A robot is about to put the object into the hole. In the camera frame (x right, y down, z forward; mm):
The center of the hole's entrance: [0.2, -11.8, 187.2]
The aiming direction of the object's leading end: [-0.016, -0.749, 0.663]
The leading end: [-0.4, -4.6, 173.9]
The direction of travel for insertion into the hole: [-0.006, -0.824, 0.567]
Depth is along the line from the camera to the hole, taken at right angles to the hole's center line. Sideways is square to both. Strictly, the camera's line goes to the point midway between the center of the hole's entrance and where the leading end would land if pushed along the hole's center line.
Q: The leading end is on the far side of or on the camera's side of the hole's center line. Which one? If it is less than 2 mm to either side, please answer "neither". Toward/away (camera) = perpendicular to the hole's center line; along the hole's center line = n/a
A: Camera's side

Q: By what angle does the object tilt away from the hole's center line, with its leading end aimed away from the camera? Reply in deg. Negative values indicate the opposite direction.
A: 7

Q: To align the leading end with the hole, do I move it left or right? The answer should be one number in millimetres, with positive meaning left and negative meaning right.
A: -0.7

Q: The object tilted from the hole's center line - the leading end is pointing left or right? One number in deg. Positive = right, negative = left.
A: -1
